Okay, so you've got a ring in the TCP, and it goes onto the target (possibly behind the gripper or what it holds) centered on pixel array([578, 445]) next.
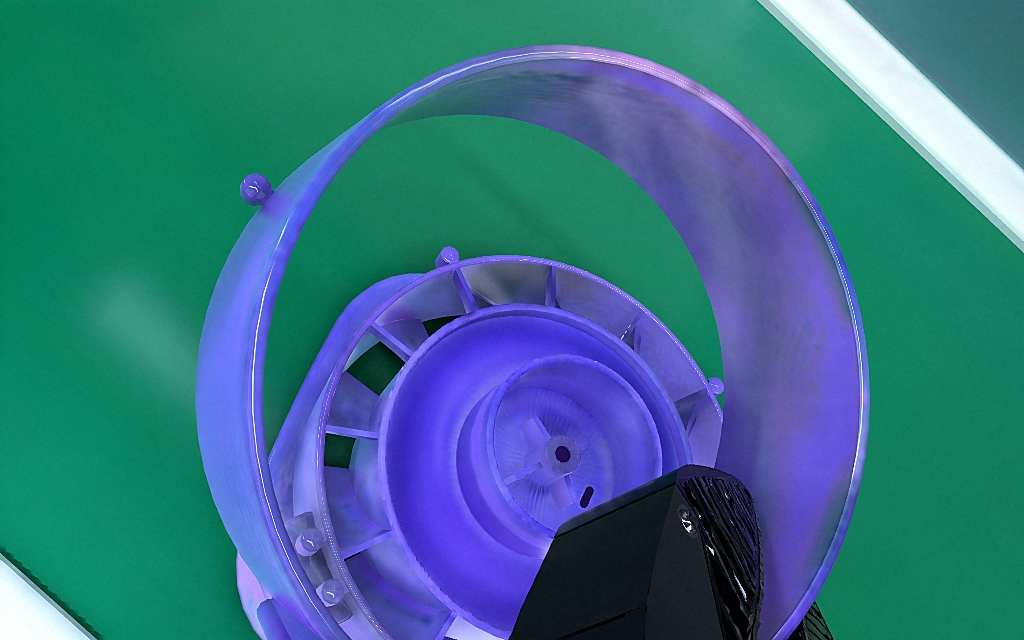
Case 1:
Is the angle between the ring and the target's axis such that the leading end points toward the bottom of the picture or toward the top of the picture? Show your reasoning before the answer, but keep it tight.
Leading end at (499, 385)
30 mm back along its center line: (560, 387)
If it were straight, that would be at (555, 338)
The difference has a component of 45.9 px toward the bottom of the picture
At about 4.91 px/mm, that's 45.9 / 4.91 = 9.3 mm
Its rear end leans asin(9.3 / 30) = 18° that way, so its leading end points toward the top of the picture
=> Up

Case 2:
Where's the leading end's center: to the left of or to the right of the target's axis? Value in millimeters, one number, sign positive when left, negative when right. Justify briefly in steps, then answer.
Leading end at (499, 385), target at (578, 445)
Gap along the axis ≈ 21.9 mm
Pushed straight on, it lands at (467, 413)
Its miss has a component of 111.9 px left
Scale that way ≈ 3.71 px/mm
Offset = 111.9 / 3.71 = 30.2 mm
=> 30.2

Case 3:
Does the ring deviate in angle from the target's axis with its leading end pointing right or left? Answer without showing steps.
Left

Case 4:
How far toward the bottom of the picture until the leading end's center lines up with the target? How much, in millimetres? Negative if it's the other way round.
5.0

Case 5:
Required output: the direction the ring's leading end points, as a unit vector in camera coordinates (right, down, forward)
[-0.40, 0.06, 0.91]
